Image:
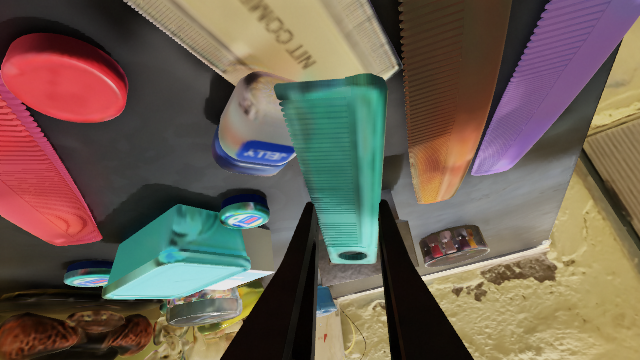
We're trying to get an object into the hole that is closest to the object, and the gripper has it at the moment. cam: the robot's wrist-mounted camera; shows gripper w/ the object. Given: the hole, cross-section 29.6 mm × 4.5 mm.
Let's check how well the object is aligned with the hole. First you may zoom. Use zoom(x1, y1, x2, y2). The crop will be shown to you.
zoom(240, 100, 500, 360)
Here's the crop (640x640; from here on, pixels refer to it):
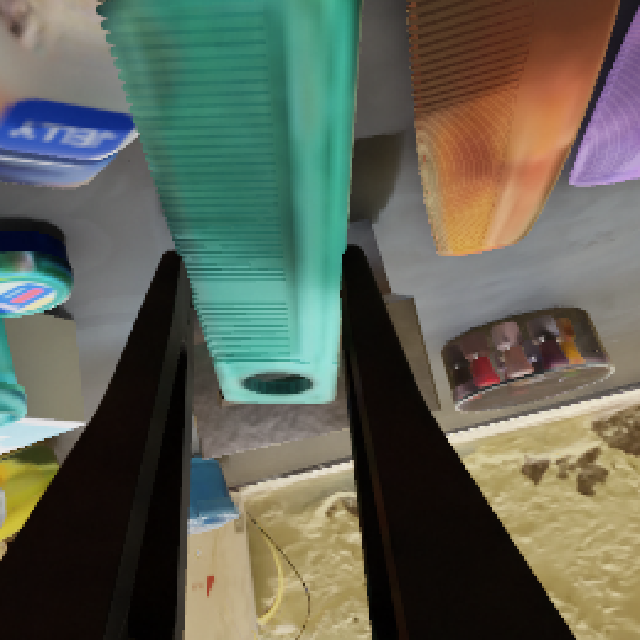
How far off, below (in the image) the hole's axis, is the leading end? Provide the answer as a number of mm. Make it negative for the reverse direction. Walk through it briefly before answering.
Leading end at (279, 396), hole at (268, 389)
Gap along the axis ≈ 16.3 mm
Pushed straight in, it lands at (278, 387)
Its miss has a component of 1.8 px up in the image
Scale that way ≈ 3.65 px/mm
Offset = 1.8 / 3.65 = 0.5 mm
=> -0.5
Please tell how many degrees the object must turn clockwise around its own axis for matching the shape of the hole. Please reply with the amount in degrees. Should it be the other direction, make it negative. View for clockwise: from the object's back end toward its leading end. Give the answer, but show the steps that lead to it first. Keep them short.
Across its leading end, its midline runs from (226, 396) to (333, 397)
Matched to the hole, that would run from (227, 407) to (332, 385)
So it's rolled about 12° clockwise
=> -12
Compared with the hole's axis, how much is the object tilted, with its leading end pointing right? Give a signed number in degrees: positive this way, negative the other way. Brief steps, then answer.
Leading end at (279, 396)
50 mm back along its center line: (268, 323)
If it were straight, that would be at (287, 438)
The difference has a component of 17.1 px left
At about 5.05 px/mm, that's 17.1 / 5.05 = 3.4 mm
Its back end leans asin(3.4 / 50) = 4° that way, so its leading end points right
=> 4
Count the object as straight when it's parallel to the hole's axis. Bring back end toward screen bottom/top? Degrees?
Toward screen bottom, 26°
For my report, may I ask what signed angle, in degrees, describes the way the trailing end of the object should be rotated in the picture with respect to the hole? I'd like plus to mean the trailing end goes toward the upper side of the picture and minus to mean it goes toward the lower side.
-26°
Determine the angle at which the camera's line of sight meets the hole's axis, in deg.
8°
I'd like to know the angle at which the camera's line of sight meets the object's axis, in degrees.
17°
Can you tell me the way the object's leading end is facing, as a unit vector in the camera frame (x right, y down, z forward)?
[0.14, 0.52, 0.84]
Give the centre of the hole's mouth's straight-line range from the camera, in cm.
22.4 cm
